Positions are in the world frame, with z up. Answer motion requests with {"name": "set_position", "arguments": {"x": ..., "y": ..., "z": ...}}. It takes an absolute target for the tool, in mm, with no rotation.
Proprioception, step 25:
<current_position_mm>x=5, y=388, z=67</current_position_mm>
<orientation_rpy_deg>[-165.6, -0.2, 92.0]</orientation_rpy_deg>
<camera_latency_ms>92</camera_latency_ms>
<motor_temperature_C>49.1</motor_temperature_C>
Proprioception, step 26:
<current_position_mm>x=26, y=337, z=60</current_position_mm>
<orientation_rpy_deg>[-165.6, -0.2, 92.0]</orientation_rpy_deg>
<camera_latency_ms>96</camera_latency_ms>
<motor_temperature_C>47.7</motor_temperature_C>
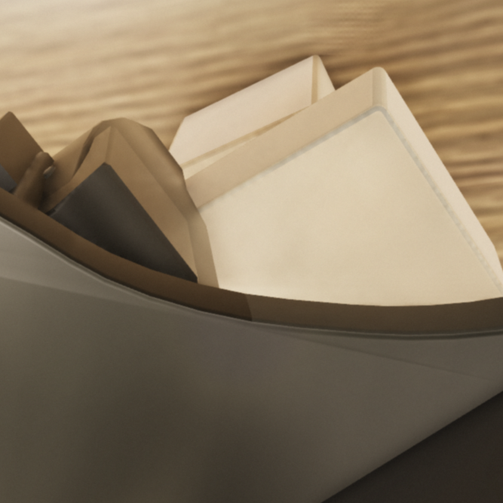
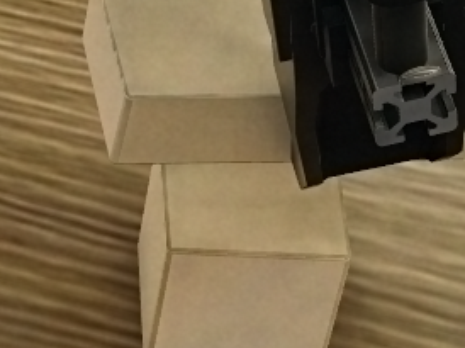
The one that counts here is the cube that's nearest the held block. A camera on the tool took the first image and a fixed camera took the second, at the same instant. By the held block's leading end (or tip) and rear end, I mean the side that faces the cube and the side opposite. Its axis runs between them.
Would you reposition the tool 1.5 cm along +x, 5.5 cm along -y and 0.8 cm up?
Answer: {"name": "set_position", "arguments": {"x": 41, "y": 282, "z": 68}}

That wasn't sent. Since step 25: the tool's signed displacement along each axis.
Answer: x=21, y=-51, z=-7

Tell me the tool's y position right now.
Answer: 337 mm

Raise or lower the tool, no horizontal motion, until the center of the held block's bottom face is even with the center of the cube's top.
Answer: {"name": "set_position", "arguments": {"x": 26, "y": 337, "z": 33}}

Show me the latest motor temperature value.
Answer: 47.7 C
